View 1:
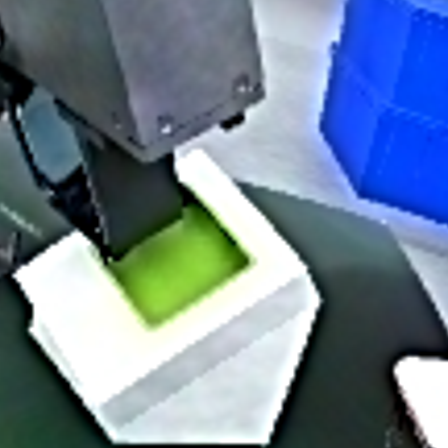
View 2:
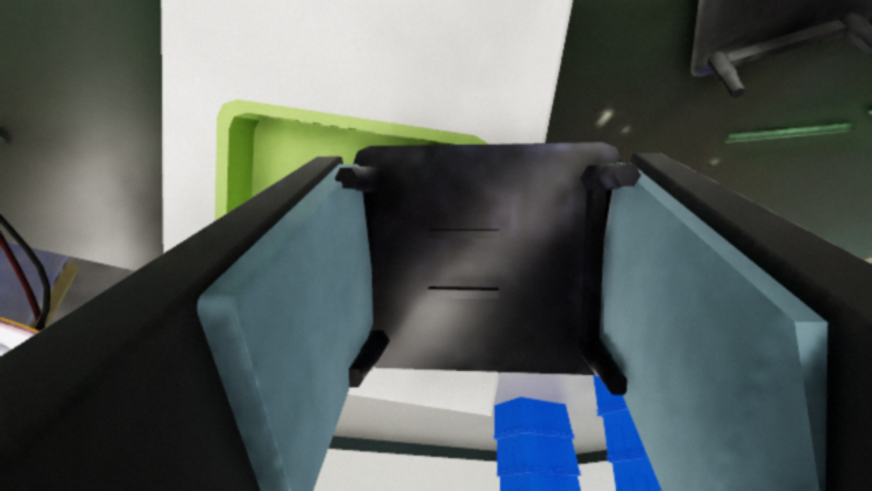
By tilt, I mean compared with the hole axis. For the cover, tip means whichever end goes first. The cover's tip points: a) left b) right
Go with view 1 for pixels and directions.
b

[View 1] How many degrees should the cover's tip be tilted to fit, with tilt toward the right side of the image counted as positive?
-4°

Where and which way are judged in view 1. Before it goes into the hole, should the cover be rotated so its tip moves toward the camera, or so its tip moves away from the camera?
It should be rotated so its tip moves toward the camera.

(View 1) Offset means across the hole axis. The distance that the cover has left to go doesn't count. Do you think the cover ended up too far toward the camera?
No

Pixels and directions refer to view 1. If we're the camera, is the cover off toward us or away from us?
away from us

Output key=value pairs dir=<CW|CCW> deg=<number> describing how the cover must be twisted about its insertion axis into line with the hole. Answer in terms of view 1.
dir=CW deg=9

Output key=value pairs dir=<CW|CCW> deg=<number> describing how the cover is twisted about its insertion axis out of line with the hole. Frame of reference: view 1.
dir=CCW deg=9

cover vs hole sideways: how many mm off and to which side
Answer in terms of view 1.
4.5 mm, left

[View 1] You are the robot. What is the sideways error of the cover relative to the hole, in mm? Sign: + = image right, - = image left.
-4.5 mm
